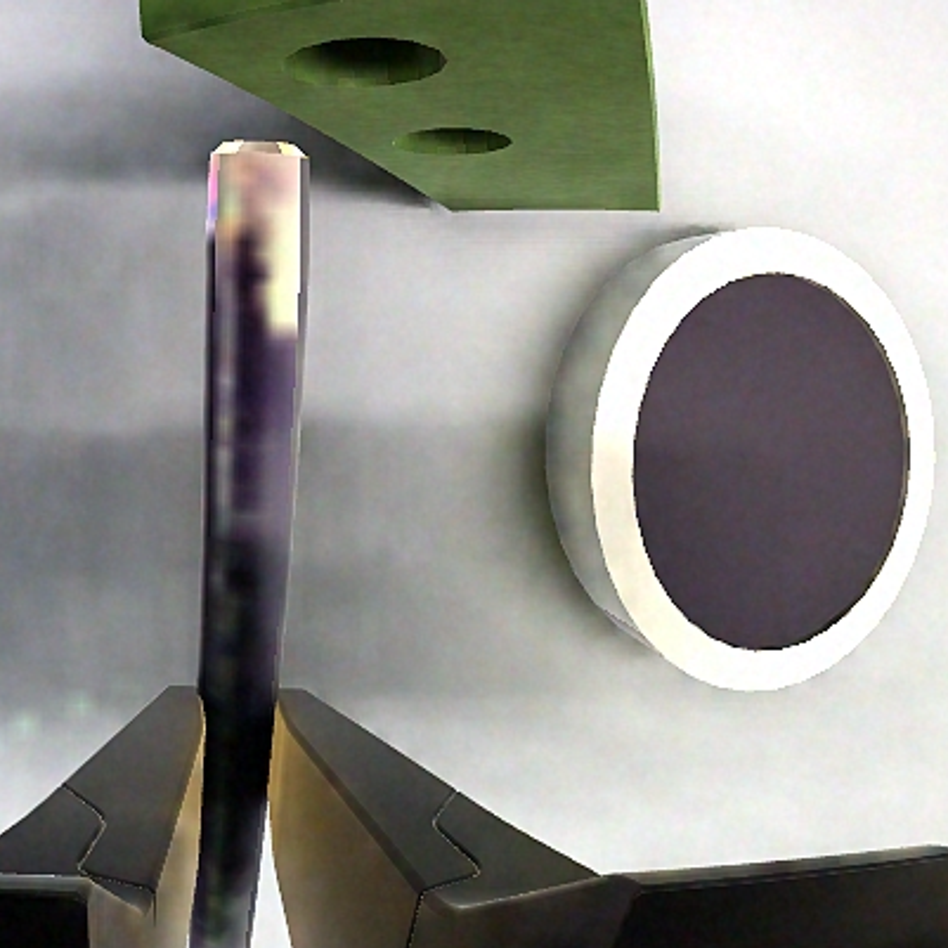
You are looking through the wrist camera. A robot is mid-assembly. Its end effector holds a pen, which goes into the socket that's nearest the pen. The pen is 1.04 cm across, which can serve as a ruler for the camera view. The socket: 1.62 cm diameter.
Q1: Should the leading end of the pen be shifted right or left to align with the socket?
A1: right

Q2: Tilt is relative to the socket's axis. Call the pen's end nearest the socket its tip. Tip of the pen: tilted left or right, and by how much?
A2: Right by 6°

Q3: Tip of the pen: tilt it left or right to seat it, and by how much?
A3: Left by 6°

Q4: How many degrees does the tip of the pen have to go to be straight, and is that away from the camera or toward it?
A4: 7°, away from the camera

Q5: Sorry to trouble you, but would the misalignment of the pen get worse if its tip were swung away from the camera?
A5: No
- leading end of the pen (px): (259, 145)
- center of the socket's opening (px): (364, 64)
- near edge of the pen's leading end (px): (255, 139)
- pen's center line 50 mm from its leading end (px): (242, 614)
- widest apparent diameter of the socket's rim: 165 px
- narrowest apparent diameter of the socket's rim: 49 px
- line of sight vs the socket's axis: 71 degrees
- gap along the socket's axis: 8 mm
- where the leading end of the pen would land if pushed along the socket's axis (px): (252, 67)
